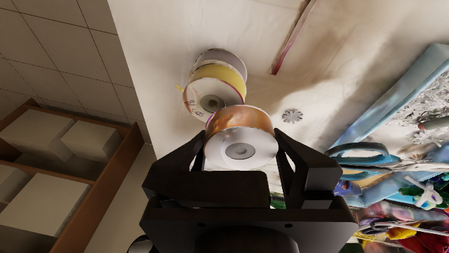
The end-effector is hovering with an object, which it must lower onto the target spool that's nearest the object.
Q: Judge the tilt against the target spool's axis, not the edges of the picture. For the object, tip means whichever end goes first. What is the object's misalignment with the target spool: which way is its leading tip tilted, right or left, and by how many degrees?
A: Left, 9 degrees
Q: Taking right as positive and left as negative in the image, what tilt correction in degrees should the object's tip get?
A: 9°
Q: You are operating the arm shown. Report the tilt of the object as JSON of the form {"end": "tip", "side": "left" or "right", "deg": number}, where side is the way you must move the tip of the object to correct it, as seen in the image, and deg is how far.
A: {"end": "tip", "side": "right", "deg": 9}
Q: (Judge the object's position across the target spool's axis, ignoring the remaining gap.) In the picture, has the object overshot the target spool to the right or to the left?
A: It has overshot to the right.
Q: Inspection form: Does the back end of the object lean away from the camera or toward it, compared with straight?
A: The back end leans 3° toward the camera.
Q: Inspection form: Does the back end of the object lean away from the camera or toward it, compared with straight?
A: The back end leans 3° toward the camera.
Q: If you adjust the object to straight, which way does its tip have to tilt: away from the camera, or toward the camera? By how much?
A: Toward the camera, 3 degrees
